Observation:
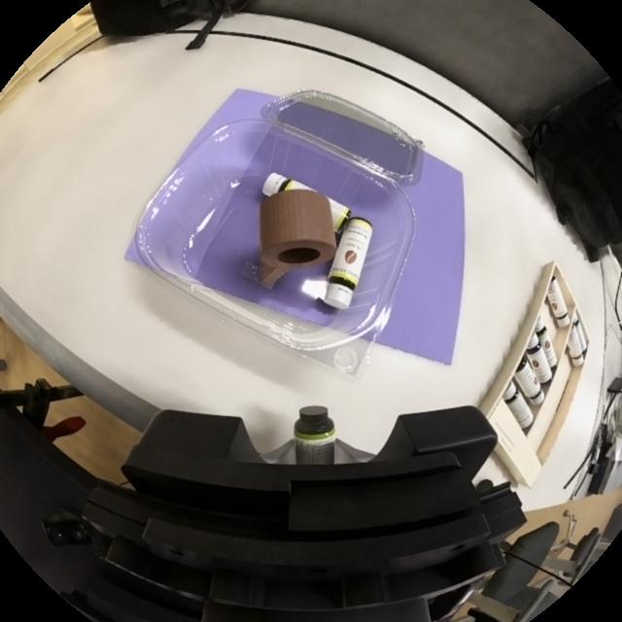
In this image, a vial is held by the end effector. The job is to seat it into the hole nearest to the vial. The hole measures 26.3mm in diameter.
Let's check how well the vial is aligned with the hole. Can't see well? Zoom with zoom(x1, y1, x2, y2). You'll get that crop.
zoom(170, 200, 470, 500)
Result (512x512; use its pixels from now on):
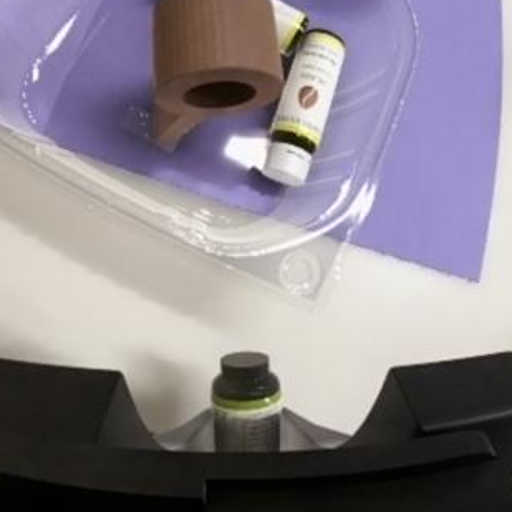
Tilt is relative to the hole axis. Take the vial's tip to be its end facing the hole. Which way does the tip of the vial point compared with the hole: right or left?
Right
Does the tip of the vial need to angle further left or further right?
Further left
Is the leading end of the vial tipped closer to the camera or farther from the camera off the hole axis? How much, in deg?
Closer, 6.2°
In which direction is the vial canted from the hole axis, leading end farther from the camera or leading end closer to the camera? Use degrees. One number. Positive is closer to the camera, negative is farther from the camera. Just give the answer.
+6.2
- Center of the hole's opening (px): x=219, y=95
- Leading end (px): x=244, y=358
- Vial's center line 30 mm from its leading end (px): x=247, y=436
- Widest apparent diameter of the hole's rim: 74 px
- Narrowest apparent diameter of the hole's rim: 26 px
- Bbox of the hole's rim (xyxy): [182, 81, 256, 108]
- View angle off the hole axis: 69.1°
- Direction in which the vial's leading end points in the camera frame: [-0.03, -1.00, 0.05]
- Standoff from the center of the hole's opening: 90.2 mm
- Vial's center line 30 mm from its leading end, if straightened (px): x=252, y=440
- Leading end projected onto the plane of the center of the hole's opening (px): x=220, y=95
